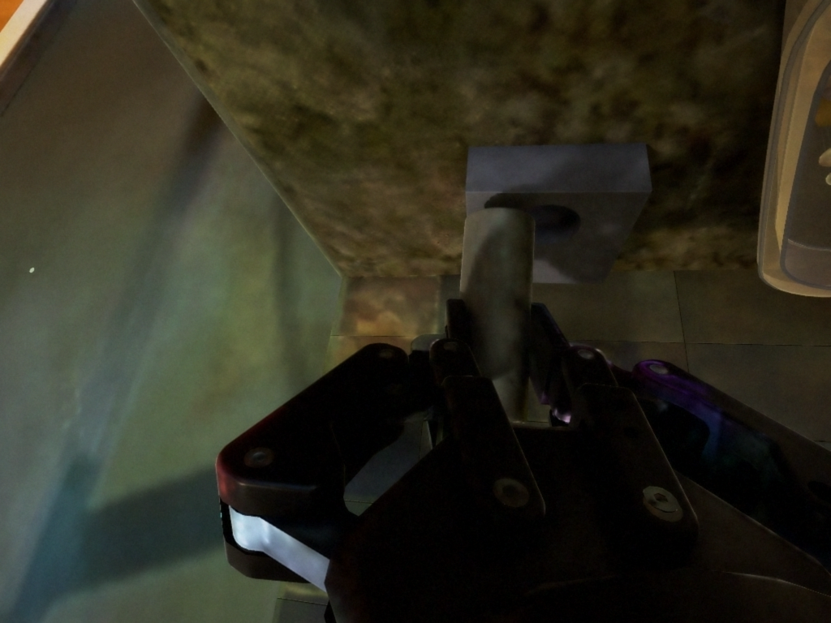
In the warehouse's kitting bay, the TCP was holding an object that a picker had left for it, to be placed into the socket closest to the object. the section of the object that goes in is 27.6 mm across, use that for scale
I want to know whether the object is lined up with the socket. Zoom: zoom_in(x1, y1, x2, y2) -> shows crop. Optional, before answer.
zoom_in(300, 60, 650, 410)
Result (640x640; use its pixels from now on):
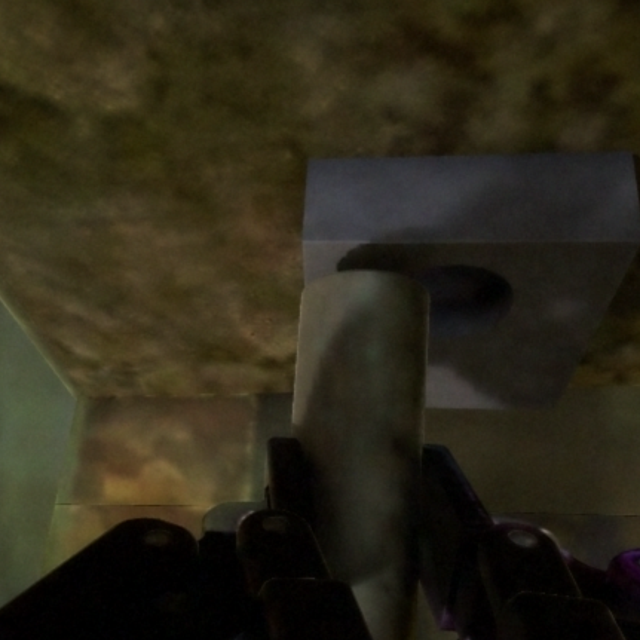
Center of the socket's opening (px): (447,303)
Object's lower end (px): (364,295)
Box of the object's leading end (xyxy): [301, 267, 429, 320]
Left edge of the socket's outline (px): (383,306)
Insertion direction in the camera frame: [0.10, -0.91, 0.40]
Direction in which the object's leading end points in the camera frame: [0.09, -0.97, 0.21]
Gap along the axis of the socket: 11.9 mm
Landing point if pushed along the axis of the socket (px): (366,252)
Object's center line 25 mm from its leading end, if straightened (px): (361,395)
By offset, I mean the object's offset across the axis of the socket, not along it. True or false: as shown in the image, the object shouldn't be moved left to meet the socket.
True
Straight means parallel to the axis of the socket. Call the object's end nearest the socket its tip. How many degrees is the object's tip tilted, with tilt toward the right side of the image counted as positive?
2.1°
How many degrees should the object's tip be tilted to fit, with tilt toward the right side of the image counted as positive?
-2.1°
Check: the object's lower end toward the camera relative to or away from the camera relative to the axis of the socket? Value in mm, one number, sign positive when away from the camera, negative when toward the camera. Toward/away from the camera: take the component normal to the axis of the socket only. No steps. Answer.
-21.1
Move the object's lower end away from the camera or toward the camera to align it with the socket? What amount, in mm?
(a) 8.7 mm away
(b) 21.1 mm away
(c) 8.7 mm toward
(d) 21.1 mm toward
b
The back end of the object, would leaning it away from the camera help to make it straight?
No
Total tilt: 11.7 degrees
